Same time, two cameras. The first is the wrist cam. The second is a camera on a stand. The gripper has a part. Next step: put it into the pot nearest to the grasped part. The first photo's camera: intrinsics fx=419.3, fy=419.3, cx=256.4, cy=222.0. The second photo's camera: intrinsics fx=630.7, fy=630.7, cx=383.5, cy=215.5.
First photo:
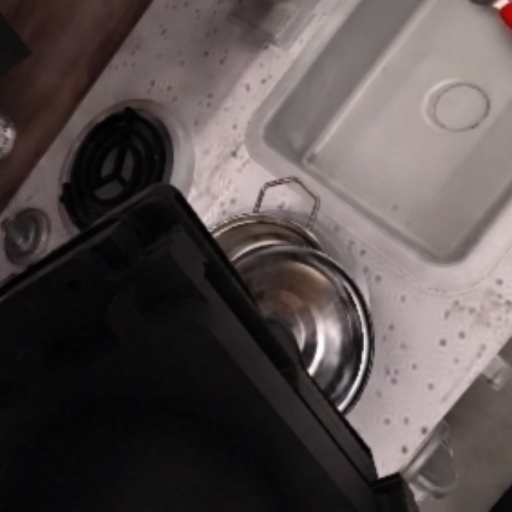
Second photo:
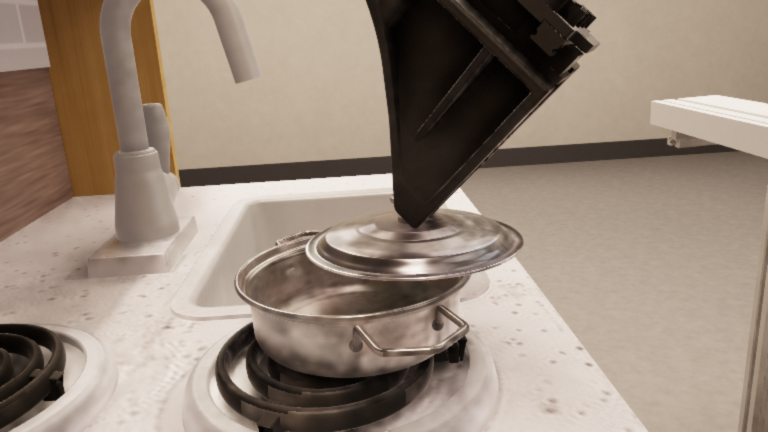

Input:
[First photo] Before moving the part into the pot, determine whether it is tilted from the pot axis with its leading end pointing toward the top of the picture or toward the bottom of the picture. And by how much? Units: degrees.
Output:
1° down
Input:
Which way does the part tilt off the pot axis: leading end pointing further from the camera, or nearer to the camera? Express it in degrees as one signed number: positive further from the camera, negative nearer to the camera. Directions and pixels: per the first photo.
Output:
+1
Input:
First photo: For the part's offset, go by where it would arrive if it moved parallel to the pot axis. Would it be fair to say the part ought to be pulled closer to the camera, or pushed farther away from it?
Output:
pushed
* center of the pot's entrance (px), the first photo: [247, 303]
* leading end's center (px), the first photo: [277, 336]
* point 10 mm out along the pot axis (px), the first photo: [239, 301]
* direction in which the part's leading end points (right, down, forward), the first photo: [0.39, 0.25, 0.88]
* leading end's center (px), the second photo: [413, 242]
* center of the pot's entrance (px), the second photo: [353, 265]
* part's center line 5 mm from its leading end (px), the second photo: [413, 231]
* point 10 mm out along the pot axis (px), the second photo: [352, 243]
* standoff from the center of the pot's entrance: 8.4 mm
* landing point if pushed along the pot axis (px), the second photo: [414, 261]
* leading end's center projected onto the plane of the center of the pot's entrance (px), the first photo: [283, 336]
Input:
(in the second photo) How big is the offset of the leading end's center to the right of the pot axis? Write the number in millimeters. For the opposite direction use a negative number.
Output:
+25.8
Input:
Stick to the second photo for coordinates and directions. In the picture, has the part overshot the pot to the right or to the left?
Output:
It has overshot to the right.
